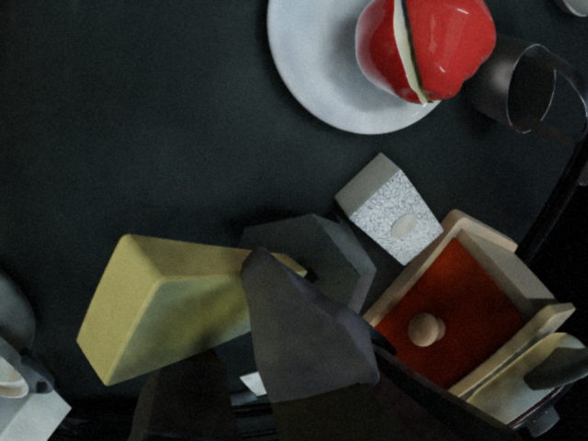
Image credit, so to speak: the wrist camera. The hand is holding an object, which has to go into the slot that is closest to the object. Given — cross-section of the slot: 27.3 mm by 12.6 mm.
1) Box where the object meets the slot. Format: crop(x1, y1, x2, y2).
crop(50, 101, 390, 441)
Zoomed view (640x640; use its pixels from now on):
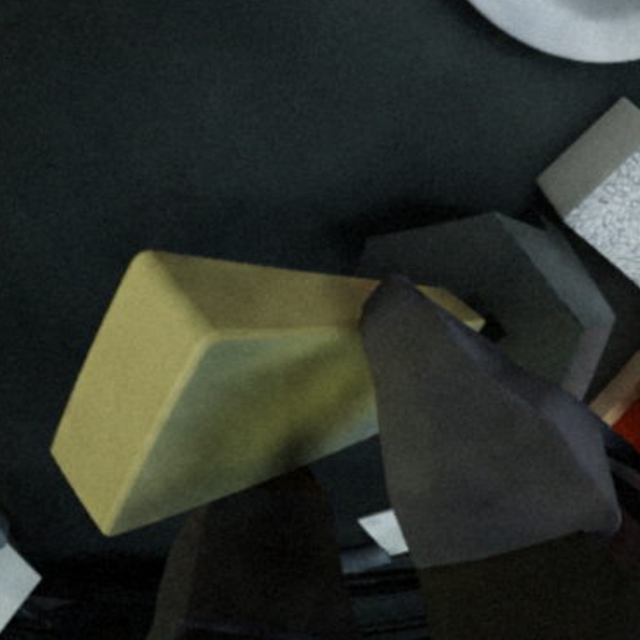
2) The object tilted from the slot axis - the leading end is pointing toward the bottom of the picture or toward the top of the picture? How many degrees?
0°
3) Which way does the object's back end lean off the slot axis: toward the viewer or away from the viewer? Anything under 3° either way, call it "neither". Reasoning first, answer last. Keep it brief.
Leading end at (430, 353)
50 mm back along its center line: (285, 381)
If it were straight, that would be at (255, 389)
The difference has a component of 29.8 px toward the viewer
At about 5.77 px/mm, that's 29.8 / 5.77 = 5.2 mm
Its back end leans asin(5.2 / 50) = 6° that way, so its leading end points away from the viewer
Final answer: Toward
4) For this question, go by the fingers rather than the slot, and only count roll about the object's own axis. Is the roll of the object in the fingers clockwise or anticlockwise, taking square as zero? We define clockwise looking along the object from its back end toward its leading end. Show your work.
Across its leading end, its midline runs from (410, 337) to (450, 370)
Square in the fingers, that would run from (414, 332) to (445, 375)
So it's rolled about 15° anticlockwise
Final answer: Anticlockwise
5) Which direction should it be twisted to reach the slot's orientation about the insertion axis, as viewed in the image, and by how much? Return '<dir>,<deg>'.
clockwise,15
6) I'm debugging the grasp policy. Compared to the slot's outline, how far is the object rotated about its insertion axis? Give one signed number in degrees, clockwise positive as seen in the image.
-15°
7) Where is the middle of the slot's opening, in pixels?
(441, 348)
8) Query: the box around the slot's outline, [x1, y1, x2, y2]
[382, 285, 507, 407]
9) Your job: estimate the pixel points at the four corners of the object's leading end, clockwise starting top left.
(446, 287), (487, 320), (414, 417), (376, 383)
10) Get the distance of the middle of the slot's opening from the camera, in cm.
11.9 cm
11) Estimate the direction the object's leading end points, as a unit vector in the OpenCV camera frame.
[0.30, 0.14, 0.94]
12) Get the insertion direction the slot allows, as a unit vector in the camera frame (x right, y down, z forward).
[0.39, 0.11, 0.91]
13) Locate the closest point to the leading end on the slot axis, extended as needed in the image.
(429, 351)
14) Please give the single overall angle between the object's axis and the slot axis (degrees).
6
